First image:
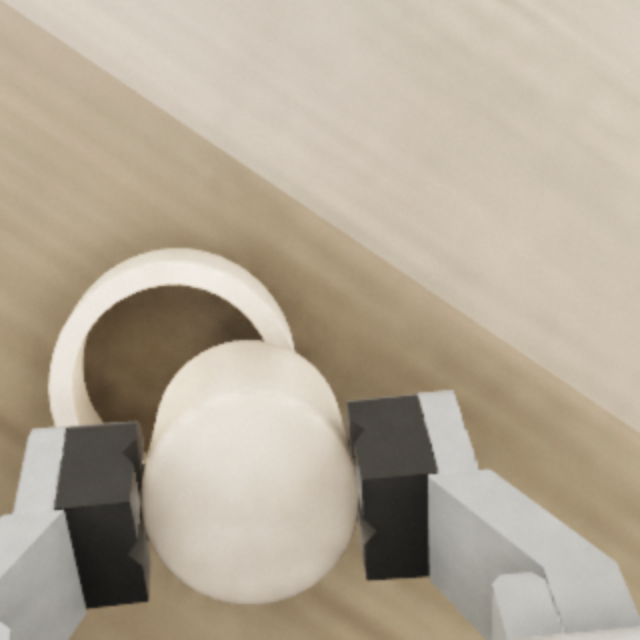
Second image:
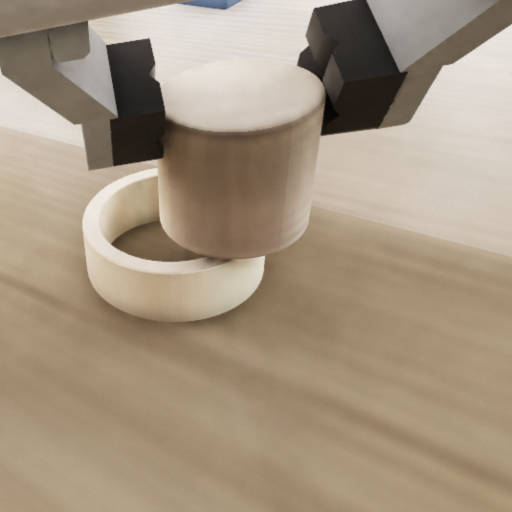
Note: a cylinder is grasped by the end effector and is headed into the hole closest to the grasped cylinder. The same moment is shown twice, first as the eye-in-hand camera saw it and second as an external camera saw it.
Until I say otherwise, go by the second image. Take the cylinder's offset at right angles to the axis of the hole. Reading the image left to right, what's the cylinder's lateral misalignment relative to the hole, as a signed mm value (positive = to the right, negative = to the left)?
+12.5 mm
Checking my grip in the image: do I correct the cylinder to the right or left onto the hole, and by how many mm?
Left, 12.5 mm
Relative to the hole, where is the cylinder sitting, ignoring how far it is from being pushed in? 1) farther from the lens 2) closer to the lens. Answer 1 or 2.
2
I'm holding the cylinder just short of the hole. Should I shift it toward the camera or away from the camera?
I should shift it away from the camera.
